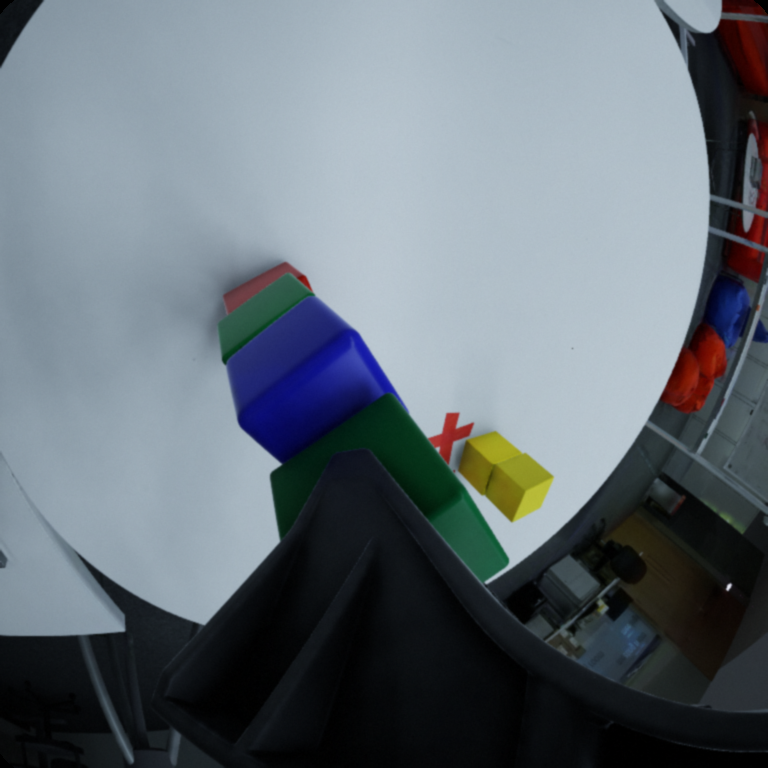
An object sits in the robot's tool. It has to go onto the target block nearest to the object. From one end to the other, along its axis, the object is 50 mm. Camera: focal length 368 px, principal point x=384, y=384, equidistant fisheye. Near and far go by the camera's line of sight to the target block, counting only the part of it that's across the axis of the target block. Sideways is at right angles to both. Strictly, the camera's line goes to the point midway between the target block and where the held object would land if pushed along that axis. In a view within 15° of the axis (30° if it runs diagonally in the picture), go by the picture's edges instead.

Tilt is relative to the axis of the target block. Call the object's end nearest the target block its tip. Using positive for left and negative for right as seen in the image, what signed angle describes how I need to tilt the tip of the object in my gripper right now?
6°

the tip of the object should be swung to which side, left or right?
left

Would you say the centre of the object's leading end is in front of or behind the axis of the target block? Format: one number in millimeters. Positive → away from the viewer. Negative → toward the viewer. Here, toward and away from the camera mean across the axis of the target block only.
20.1

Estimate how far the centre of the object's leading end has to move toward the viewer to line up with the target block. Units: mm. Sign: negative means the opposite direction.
20.1

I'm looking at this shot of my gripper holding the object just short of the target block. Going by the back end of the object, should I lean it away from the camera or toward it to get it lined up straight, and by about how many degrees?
Away from the camera, 6°

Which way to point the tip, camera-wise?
Toward the camera.

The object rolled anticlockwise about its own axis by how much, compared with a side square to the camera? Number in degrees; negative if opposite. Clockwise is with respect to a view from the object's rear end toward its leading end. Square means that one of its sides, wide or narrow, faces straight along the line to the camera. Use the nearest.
13

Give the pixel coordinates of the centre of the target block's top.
x=335, y=424

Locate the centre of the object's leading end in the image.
x=364, y=474

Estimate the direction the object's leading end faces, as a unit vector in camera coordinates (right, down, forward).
[-0.32, -0.43, 0.84]

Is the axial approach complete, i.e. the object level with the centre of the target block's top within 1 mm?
no

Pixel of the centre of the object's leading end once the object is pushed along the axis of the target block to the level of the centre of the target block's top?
x=354, y=459
